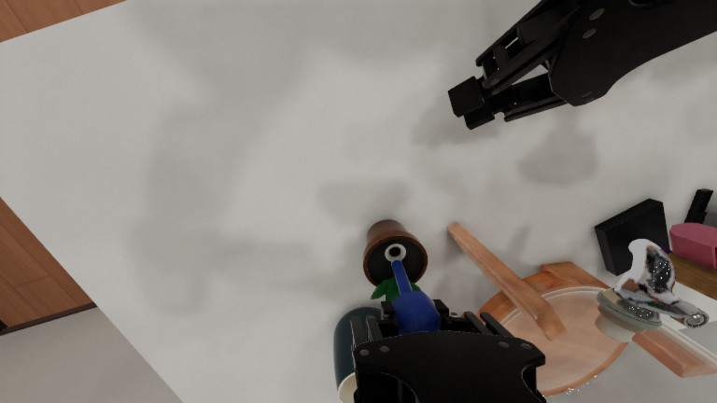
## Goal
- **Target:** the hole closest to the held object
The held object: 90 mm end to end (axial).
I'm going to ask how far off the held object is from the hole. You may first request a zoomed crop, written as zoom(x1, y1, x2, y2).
zoom(350, 220, 450, 320)
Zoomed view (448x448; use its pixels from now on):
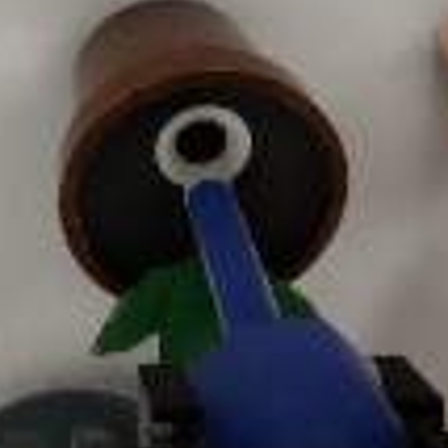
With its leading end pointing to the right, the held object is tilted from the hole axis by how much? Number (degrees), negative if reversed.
0
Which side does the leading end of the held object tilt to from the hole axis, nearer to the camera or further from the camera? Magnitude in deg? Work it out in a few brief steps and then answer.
If it were straight, the held object would be seen about 37° from end-on
It's seen about 34° from end-on
Its tail end leans 37 - 34 = 3° nearer to the camera, so its leading end points further from the camera
Answer: 3° further
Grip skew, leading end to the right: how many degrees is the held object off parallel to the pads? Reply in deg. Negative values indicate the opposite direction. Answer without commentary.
0
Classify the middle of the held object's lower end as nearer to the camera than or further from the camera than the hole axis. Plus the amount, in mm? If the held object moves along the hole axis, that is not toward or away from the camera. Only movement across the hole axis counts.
6.3 mm further
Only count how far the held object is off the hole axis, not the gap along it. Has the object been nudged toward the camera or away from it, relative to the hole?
Away from it
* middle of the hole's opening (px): (203, 148)
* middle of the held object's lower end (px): (203, 181)
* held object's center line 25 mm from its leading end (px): (226, 248)
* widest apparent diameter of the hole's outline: 66 px
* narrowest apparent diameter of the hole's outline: 55 px
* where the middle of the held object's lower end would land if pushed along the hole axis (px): (200, 173)
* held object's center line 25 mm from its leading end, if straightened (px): (228, 252)
